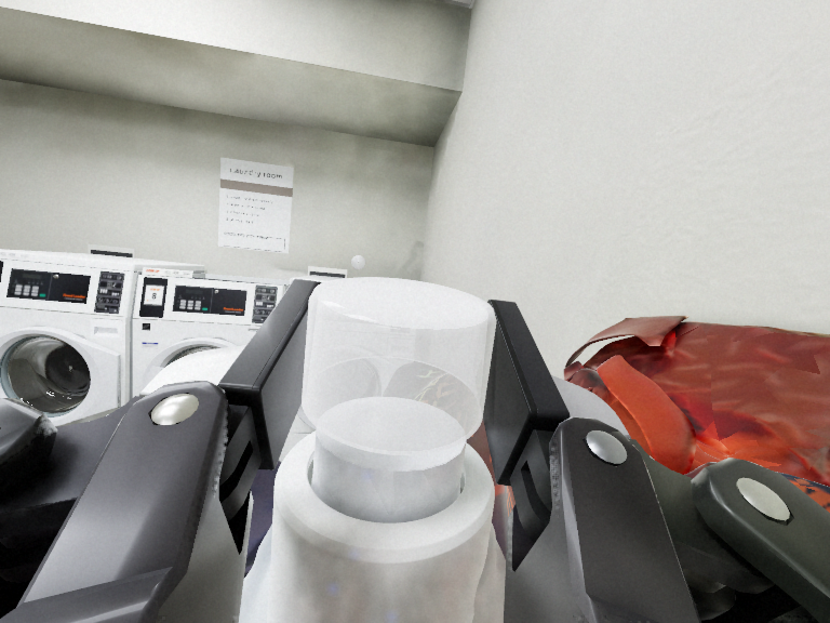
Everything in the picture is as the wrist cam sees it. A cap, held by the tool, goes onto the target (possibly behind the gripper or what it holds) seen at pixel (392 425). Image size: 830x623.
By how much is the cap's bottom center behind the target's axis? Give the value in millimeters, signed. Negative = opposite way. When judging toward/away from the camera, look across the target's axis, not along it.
-3.1
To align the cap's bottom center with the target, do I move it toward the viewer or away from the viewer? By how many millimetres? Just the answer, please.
3.1 mm away
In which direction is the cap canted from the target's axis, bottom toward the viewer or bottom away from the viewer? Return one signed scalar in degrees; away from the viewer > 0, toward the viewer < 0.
8
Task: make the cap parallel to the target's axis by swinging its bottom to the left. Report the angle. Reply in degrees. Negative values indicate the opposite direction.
-1
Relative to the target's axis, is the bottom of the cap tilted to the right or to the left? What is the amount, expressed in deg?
1° left
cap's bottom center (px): (394, 393)
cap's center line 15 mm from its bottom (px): (400, 339)
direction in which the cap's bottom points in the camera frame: [-0.12, 0.96, 0.26]
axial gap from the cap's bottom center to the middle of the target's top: 10.4 mm
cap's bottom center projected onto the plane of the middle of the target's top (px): (391, 431)
